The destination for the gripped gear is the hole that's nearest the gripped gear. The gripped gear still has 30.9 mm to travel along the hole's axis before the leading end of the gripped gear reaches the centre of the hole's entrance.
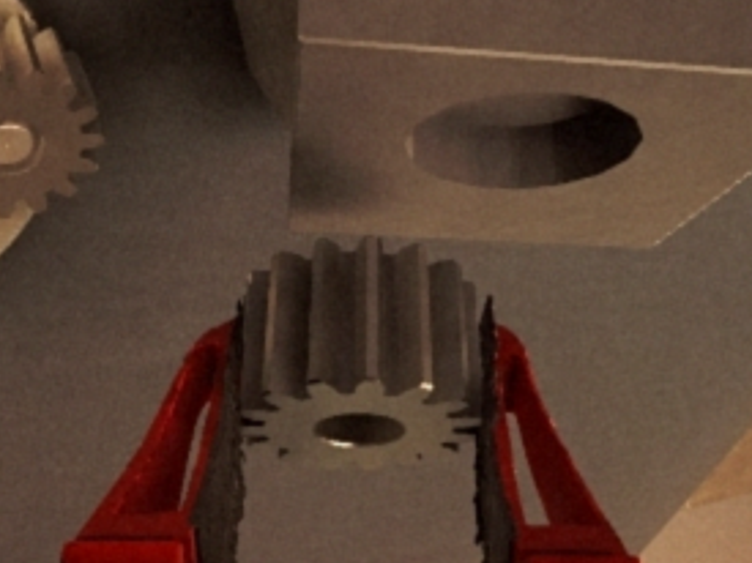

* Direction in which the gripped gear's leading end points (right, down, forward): [-0.01, -0.81, 0.58]

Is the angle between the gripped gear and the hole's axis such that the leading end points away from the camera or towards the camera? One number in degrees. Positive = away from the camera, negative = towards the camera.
14

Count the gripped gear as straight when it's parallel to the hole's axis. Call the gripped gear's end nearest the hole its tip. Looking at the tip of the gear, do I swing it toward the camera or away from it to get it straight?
Toward
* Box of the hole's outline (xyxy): [406, 92, 640, 189]
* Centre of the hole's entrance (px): (521, 146)
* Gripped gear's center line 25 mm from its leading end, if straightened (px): (357, 436)
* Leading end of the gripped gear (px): (360, 296)

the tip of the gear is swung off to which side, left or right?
left

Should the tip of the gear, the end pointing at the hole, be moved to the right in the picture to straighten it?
Yes
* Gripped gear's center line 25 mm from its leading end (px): (358, 428)
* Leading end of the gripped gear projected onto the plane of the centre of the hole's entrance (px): (363, 143)

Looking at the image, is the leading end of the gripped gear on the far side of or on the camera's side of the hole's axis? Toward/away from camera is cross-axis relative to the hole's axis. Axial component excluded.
Camera's side
